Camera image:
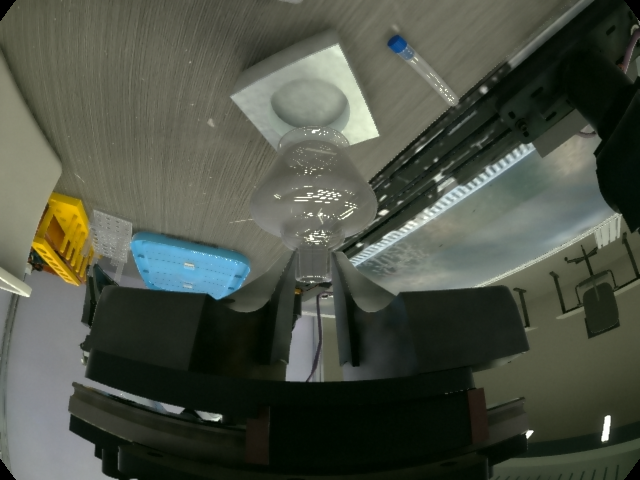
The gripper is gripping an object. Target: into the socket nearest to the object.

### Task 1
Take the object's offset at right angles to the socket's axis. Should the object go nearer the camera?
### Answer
Yes

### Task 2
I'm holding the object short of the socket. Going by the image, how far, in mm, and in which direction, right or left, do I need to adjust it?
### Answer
4.1 mm, left

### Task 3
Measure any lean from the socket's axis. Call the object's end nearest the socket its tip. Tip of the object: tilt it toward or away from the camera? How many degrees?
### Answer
Away, 10.1°

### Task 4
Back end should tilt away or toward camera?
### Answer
toward

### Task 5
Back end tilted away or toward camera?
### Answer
away
